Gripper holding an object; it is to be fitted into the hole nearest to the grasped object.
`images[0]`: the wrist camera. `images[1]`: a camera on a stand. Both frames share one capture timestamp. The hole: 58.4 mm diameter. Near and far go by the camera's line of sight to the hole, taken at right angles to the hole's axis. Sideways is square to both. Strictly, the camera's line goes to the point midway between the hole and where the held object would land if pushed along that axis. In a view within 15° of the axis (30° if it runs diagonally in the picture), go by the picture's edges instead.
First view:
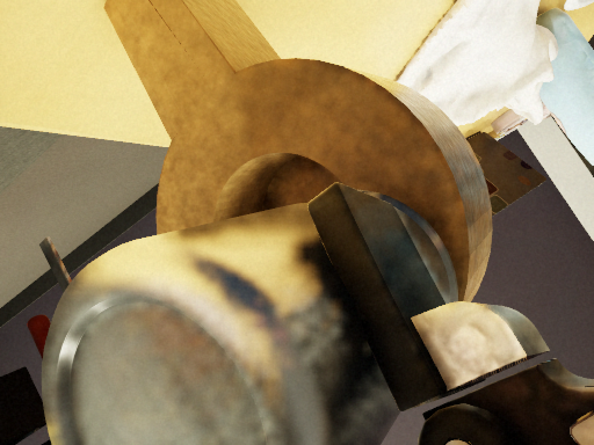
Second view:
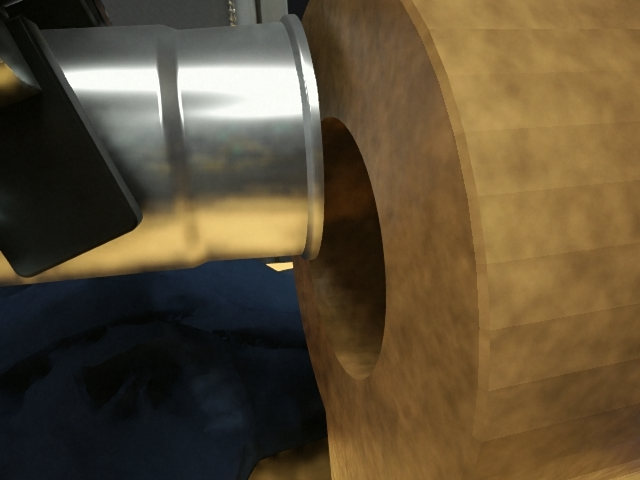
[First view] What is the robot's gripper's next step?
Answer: Tilt the object's tail end 4° away from the camera, pivoting on its leading end. Move the object 22 mm up in the image and 18 mm away from the camera. Then slide it straight in.
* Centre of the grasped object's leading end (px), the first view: [355, 287]
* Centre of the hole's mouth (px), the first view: [283, 243]
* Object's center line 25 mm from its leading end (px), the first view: [320, 311]
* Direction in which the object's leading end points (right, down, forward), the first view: [0.45, -0.11, 0.88]
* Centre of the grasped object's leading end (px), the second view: [299, 143]
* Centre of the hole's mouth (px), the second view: [335, 248]
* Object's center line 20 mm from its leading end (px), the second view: [217, 150]
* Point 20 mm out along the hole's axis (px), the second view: [247, 259]
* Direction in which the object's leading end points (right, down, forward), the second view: [0.98, -0.11, 0.17]
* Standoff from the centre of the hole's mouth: 3 mm
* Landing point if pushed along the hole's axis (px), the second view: [312, 142]
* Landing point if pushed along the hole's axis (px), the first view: [359, 284]
